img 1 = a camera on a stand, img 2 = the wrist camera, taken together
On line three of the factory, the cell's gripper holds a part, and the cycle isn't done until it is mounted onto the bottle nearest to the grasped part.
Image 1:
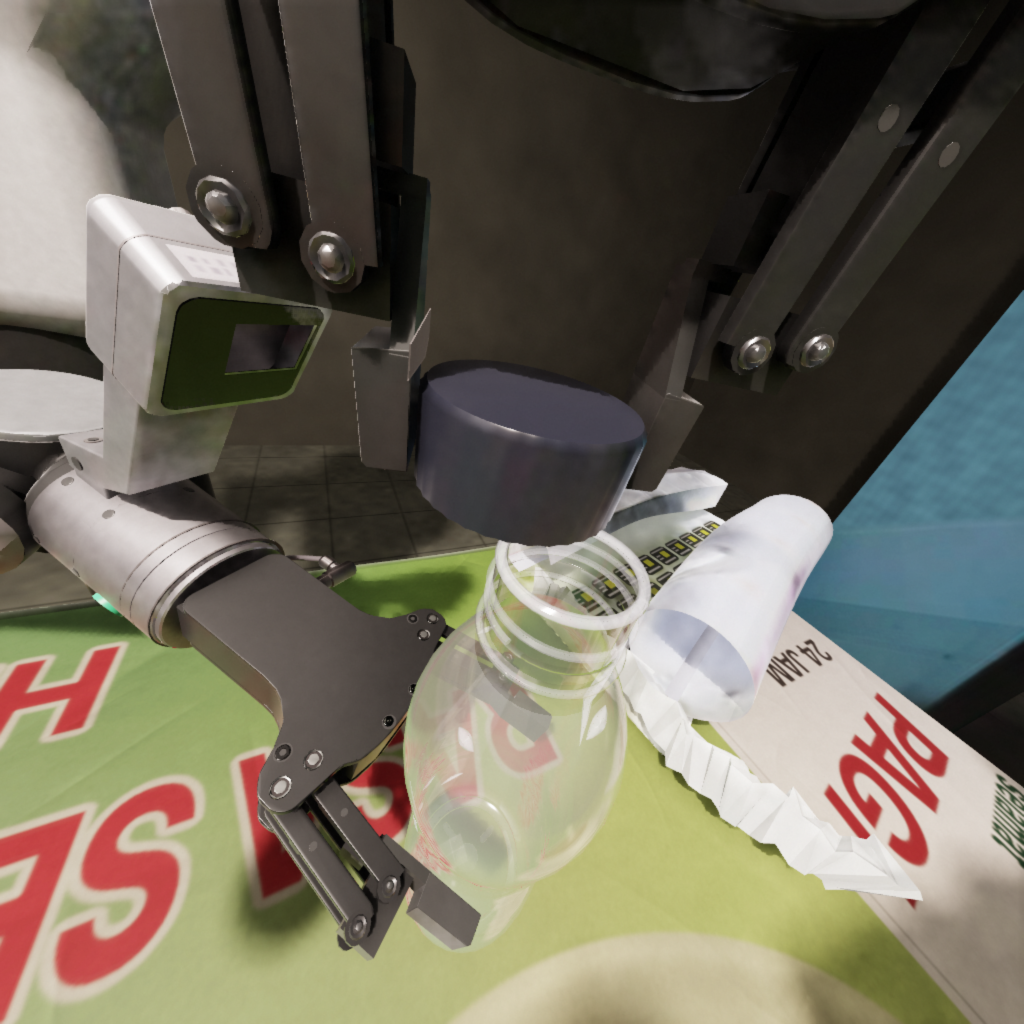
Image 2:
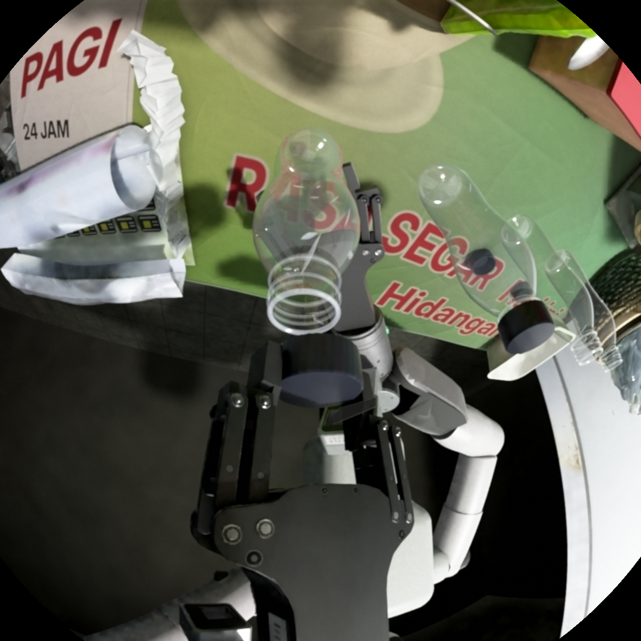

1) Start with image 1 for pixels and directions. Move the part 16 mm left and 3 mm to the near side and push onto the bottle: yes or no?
No. That move goes the wrong way. Swing the part's rear end 2 degrees to the far side, pivoting on its leading end. Move the part 16 mm right and 3 mm to the near side. Then push it straight on.
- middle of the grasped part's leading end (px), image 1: [516, 480]
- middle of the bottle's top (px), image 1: [574, 559]
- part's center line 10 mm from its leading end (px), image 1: [527, 434]
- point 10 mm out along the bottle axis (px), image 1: [589, 521]
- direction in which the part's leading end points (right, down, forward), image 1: [-0.21, 0.80, 0.57]
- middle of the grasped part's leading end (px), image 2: [317, 357]
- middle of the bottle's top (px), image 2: [303, 316]
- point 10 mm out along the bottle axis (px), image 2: [303, 334]
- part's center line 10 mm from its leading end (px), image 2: [317, 376]
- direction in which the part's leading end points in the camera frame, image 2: [-0.03, -0.78, 0.63]
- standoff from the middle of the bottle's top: 13 mm
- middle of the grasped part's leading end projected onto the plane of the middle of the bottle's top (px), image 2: [316, 334]
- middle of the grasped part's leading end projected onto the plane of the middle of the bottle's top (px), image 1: [505, 531]
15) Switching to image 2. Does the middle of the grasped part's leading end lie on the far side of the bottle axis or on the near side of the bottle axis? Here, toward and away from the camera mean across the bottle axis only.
far side
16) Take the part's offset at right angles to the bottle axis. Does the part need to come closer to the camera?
Yes.
